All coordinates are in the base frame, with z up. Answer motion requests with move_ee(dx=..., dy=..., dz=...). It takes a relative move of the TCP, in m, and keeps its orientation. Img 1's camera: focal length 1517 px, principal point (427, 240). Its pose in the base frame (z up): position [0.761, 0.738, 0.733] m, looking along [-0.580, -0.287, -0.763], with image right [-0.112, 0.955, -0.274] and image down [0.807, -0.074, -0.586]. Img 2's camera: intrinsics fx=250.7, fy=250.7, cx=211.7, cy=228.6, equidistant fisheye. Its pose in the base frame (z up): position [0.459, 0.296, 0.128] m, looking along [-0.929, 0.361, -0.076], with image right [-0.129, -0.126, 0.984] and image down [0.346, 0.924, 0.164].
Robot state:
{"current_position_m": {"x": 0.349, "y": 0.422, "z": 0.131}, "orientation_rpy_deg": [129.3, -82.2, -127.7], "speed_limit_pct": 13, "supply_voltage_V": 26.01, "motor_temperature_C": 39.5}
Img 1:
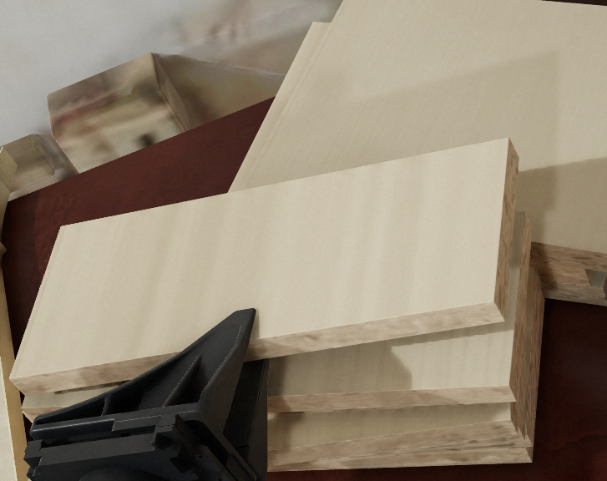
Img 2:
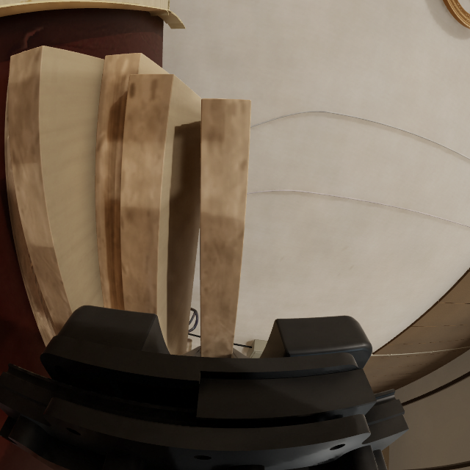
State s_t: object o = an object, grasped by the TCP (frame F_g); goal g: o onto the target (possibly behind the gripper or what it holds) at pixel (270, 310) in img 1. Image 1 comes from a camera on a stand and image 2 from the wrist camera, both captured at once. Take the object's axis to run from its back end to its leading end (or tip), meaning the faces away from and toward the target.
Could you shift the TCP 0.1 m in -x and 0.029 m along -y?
move_ee(dx=-0.100, dy=-0.029, dz=0.000)

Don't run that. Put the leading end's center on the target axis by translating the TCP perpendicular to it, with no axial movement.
move_ee(dx=0.007, dy=-0.005, dz=0.000)
